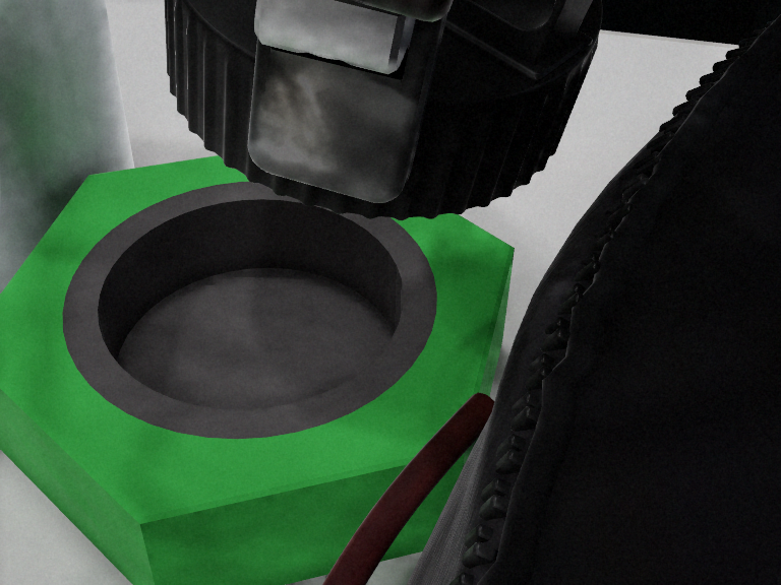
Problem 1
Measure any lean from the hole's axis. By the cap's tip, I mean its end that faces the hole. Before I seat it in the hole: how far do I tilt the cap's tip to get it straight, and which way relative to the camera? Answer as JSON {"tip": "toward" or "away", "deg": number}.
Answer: {"tip": "toward", "deg": 5}
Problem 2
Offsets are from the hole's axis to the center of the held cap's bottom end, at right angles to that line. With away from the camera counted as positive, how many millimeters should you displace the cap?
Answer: 24 mm
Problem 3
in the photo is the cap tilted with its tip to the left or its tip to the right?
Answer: left
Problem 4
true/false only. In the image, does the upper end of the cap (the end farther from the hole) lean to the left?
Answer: false
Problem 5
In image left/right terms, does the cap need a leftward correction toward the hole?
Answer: Yes
